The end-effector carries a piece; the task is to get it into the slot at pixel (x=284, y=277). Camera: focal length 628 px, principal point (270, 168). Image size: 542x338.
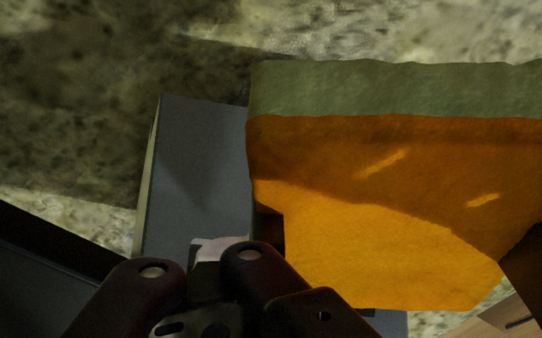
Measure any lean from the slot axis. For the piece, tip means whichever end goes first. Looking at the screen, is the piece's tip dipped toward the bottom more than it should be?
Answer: Yes
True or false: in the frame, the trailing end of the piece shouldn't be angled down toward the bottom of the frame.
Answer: False
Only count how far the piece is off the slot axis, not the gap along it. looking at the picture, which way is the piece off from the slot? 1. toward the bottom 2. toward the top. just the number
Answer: 1
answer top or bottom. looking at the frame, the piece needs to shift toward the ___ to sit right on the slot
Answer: top
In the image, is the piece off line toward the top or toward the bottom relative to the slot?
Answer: Toward the bottom
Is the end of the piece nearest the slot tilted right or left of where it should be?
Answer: right
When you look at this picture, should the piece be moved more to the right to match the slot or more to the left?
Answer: left
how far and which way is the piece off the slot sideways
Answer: 25.0 mm right
